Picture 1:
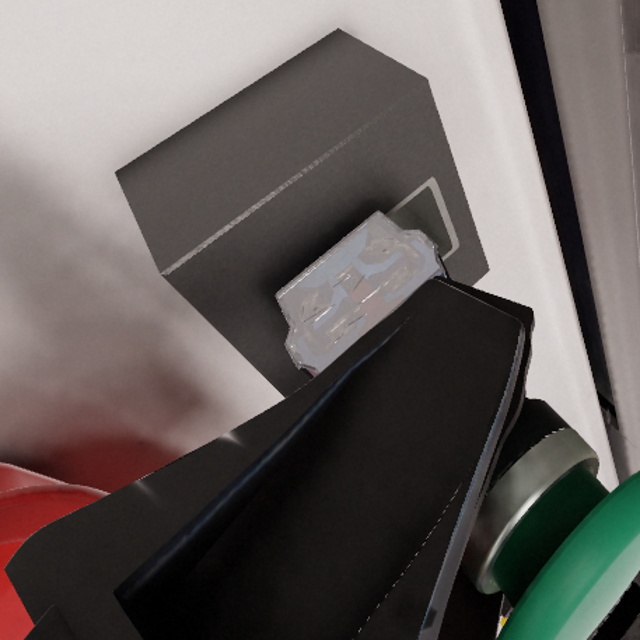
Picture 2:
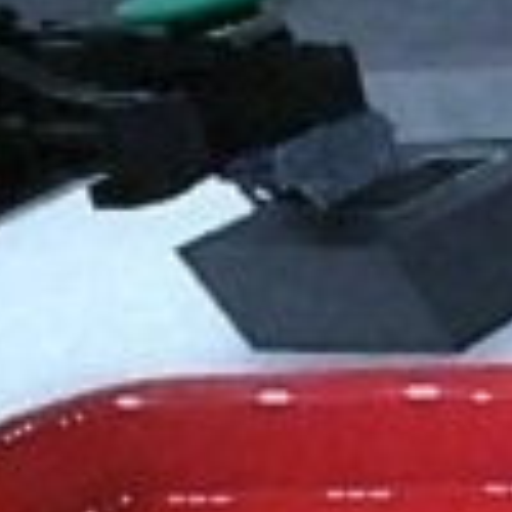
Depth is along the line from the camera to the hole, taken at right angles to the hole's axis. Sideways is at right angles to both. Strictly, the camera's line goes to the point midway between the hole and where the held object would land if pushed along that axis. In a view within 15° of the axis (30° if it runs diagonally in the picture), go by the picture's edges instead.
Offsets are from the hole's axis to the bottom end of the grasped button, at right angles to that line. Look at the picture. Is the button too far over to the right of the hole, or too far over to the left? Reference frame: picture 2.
left

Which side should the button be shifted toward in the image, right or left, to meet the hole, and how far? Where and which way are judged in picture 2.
Right, 17.7 mm
